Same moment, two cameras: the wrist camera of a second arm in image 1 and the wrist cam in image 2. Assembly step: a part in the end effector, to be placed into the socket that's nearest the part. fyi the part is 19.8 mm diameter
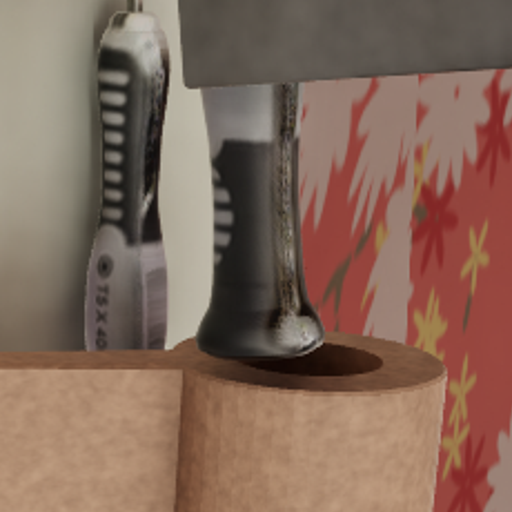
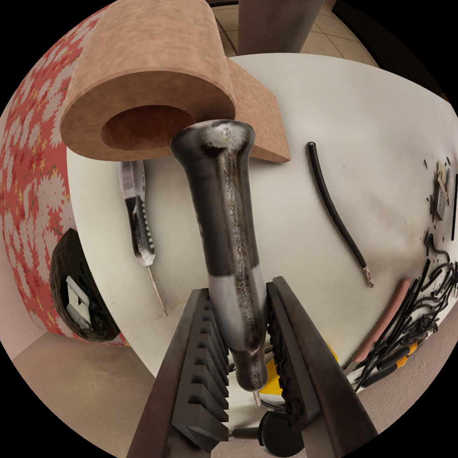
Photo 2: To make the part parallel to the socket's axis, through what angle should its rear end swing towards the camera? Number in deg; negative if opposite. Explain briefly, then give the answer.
Leading end at [210, 131]
50 mm back along its center line: [242, 314]
If it were straight, that would be at [240, 326]
The difference has a component of 10.9 px away from the camera
At about 2.13 px/mm, that's 10.9 / 2.13 = 5.1 mm
Its rear end leans asin(5.1 / 50) = 6° that way, so its leading end points towards the camera
Answer: 6
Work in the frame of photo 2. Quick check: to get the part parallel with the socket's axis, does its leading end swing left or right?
right
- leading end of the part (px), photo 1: [260, 352]
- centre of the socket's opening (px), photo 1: [306, 358]
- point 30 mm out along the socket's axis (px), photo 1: [322, 168]
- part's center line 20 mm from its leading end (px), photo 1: [255, 221]
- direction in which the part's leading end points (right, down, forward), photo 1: [0.08, 0.96, 0.28]
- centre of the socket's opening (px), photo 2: [148, 132]
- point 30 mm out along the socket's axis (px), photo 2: [163, 253]
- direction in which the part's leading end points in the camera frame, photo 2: [-0.16, -0.96, -0.24]
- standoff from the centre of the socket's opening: 3.6 mm
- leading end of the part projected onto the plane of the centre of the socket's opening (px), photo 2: [208, 119]
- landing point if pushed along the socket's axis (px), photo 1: [258, 375]
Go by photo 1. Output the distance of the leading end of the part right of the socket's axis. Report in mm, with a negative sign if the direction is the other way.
-7.2
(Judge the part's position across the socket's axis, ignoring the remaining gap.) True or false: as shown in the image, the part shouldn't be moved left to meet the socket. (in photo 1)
True
